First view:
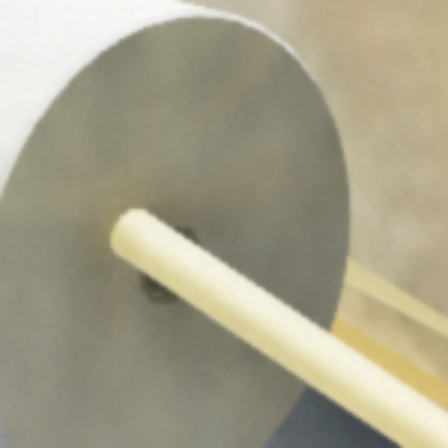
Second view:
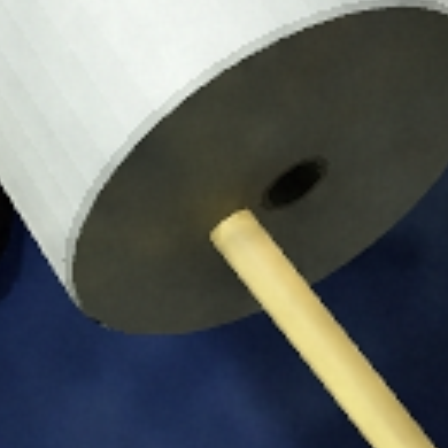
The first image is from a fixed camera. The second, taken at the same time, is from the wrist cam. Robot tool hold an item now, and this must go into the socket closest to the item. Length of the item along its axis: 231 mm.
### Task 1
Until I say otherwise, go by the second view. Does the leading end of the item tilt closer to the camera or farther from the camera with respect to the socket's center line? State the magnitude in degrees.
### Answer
15 degrees closer

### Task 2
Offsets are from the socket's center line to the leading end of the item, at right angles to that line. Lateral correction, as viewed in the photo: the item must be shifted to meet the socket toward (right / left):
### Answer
Right

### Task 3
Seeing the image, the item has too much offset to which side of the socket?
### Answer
The left

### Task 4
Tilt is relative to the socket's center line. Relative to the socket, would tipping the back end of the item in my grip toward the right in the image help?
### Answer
No

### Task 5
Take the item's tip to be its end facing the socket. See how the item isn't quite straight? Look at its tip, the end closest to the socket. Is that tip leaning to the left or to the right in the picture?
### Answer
Left

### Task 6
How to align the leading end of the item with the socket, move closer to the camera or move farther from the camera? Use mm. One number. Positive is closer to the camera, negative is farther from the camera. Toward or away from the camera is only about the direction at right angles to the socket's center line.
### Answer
-3

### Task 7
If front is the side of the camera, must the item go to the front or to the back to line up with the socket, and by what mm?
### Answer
To the back, 3 mm.
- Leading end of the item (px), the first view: [128, 231]
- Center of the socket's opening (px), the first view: [171, 265]
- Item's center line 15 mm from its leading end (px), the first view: [263, 319]
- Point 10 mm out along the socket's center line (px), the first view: [261, 291]
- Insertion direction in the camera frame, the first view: [-0.63, -0.21, 0.75]
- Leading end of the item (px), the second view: [228, 223]
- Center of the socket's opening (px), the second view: [294, 184]
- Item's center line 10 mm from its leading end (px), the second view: [306, 319]
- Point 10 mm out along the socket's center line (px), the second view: [359, 272]
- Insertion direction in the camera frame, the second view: [-0.58, -0.74, 0.34]
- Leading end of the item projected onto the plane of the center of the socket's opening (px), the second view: [220, 211]
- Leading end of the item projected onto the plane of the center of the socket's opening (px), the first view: [116, 227]
